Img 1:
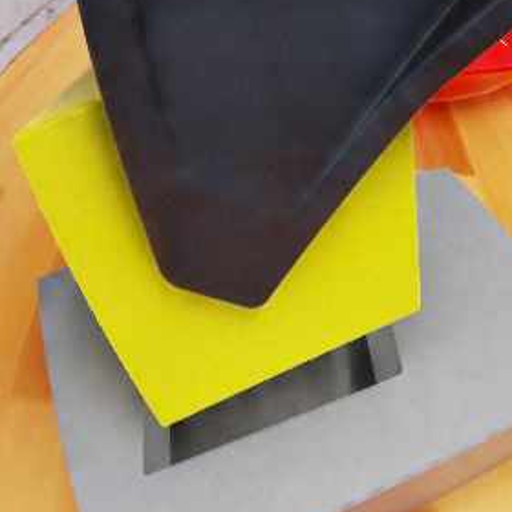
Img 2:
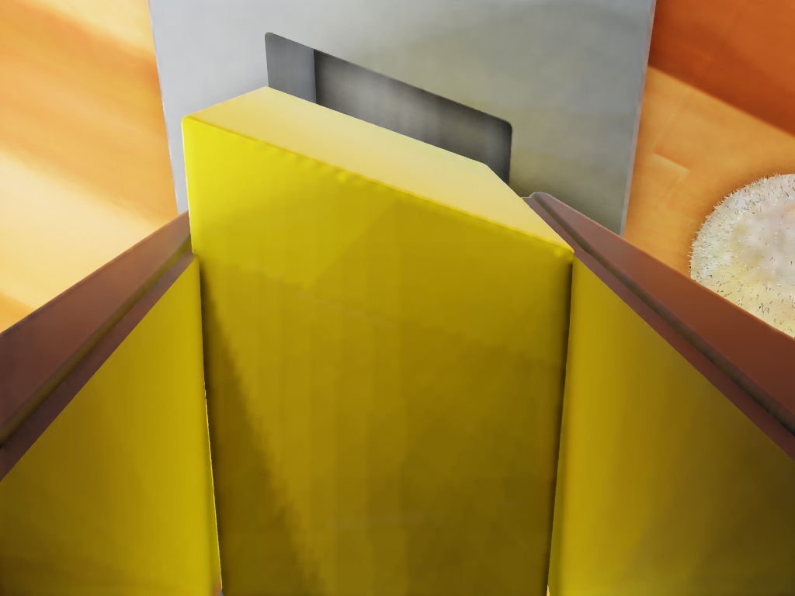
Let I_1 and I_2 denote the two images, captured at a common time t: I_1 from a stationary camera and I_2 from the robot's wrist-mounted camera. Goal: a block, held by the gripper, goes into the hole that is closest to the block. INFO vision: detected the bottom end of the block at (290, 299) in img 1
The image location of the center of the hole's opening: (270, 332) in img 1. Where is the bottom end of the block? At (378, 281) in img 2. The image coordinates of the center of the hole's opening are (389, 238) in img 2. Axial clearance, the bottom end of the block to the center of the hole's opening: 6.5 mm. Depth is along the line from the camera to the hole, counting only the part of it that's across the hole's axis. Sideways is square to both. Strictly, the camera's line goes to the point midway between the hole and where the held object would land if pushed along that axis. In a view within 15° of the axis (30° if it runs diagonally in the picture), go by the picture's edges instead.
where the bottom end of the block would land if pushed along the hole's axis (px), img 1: (290, 325)
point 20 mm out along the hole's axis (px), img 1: (267, 240)
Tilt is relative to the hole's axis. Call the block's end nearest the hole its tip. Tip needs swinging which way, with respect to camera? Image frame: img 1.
Away from the camera.
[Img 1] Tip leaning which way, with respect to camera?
Toward the camera.
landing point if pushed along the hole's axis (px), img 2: (389, 262)
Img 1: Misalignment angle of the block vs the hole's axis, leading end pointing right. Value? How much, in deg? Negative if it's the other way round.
+12
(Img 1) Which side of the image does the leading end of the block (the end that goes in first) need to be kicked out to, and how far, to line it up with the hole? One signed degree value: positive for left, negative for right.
12°
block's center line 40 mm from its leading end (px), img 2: (386, 439)
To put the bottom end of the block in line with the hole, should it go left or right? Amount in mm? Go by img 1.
left, 3.2 mm
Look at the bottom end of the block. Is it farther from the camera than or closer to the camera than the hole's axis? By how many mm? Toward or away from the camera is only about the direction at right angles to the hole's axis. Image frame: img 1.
farther, 1.3 mm
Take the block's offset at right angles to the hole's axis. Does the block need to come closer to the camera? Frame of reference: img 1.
Yes.
